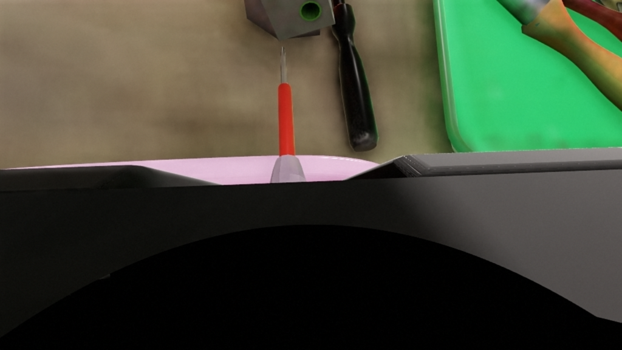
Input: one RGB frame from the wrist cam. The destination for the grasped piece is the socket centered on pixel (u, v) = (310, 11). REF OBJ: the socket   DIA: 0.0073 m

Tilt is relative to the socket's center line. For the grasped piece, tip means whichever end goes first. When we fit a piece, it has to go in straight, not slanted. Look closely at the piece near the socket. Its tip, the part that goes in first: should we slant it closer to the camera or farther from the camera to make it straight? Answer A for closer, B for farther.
A

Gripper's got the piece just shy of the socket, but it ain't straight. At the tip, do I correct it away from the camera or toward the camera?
Toward

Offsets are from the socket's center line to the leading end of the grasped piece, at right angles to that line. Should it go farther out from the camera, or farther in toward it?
Farther in toward the camera, 2.7 mm.

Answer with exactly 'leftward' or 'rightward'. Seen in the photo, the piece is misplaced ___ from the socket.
leftward

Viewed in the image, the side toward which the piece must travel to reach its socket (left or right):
Right

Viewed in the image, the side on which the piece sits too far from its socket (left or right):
Left
